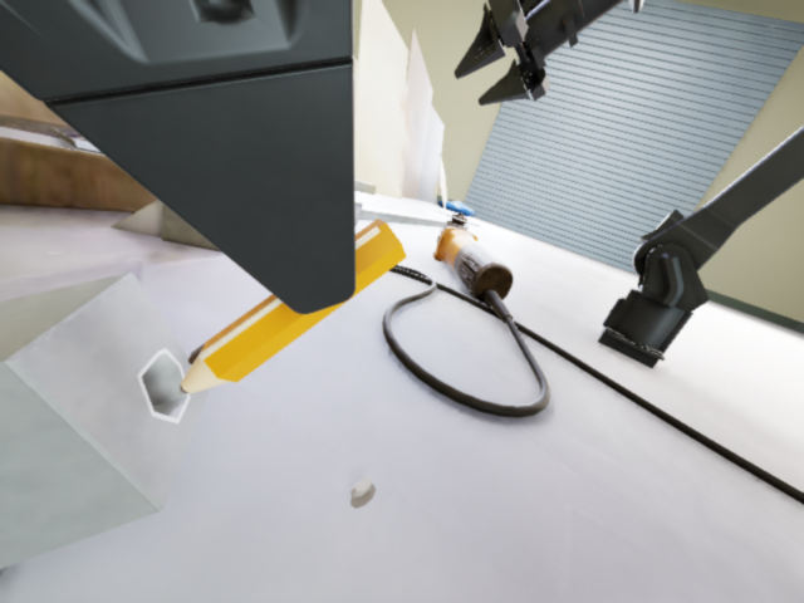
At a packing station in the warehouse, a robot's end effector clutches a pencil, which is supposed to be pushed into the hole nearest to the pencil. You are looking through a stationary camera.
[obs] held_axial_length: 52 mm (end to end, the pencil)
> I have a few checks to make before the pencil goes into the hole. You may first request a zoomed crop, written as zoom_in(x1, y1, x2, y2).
zoom_in(80, 190, 390, 500)
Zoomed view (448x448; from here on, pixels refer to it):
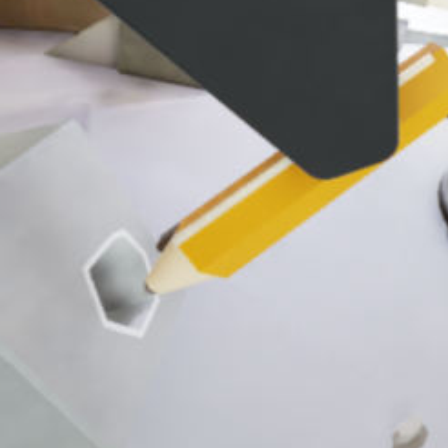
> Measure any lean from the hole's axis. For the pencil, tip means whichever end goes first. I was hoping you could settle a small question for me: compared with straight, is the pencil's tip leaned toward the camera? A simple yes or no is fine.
No
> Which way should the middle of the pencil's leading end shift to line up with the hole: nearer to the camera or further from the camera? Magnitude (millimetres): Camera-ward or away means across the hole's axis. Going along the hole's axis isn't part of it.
further, 4.6 mm
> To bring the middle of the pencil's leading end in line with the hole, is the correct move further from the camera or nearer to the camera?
further
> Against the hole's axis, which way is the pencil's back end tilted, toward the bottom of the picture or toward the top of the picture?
up
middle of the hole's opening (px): (125,282)
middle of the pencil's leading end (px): (140,295)
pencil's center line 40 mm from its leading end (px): (384,119)
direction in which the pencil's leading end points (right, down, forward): [-0.80, 0.60, -0.08]
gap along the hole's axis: 3.9 mm
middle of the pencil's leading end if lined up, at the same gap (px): (155,274)
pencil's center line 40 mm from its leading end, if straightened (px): (429,210)
